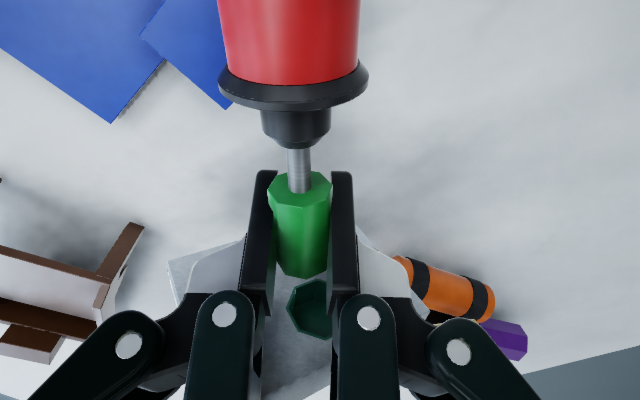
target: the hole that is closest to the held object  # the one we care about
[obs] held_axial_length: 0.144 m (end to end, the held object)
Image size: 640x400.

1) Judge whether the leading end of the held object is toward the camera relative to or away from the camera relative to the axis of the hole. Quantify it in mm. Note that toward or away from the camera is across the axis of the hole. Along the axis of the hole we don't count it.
Away, 5 mm

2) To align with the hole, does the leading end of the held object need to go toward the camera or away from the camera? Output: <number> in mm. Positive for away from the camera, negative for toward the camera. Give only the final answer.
-5

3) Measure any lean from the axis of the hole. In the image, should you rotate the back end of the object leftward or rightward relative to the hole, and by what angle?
Rightward, 7.7°

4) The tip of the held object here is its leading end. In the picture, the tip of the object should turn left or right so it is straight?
left

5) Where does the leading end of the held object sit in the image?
x=303, y=258

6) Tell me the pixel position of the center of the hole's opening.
x=320, y=307

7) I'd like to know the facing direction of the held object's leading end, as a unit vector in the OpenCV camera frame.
[0.01, 0.78, 0.63]

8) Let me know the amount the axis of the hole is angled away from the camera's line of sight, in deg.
33.9°

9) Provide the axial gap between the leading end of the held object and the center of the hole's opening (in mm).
17 mm

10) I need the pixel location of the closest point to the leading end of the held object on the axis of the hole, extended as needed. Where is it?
x=328, y=274

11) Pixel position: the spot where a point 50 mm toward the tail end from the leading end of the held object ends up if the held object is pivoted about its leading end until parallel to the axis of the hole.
x=325, y=109

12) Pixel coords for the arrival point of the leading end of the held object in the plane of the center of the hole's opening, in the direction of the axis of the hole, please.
x=299, y=291
